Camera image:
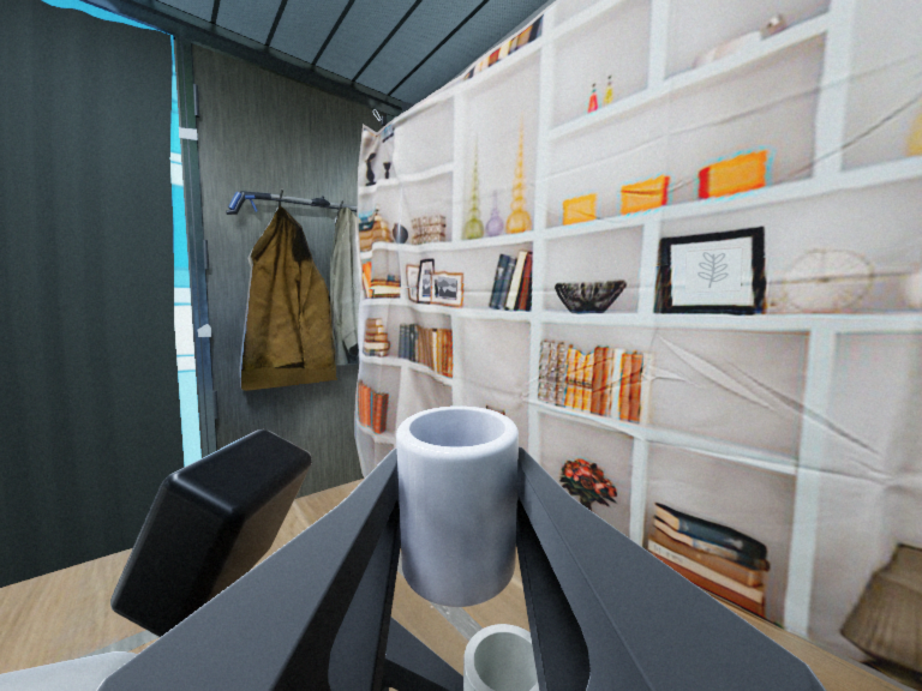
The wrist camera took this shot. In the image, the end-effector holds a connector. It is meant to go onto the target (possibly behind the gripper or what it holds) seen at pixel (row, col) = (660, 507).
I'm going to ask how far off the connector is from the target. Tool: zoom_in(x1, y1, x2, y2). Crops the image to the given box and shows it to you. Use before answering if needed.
zoom_in(280, 281, 690, 691)
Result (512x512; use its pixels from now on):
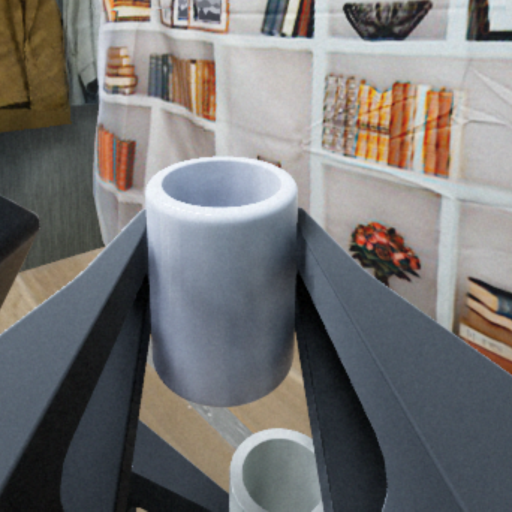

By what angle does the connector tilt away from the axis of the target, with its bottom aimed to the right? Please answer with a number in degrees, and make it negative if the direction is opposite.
-0.4

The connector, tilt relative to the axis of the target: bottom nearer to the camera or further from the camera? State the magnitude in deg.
5.7 deg further

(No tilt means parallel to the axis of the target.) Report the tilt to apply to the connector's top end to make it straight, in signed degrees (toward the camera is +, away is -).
-5.7°

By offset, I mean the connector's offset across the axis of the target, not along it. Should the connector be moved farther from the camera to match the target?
No
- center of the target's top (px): (283,473)
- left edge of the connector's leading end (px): (153,345)
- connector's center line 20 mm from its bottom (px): (222,271)
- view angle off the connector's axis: 49.4 deg
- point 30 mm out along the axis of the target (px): (284,353)
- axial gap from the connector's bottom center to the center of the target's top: 29.9 mm
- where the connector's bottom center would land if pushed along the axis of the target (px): (224,465)
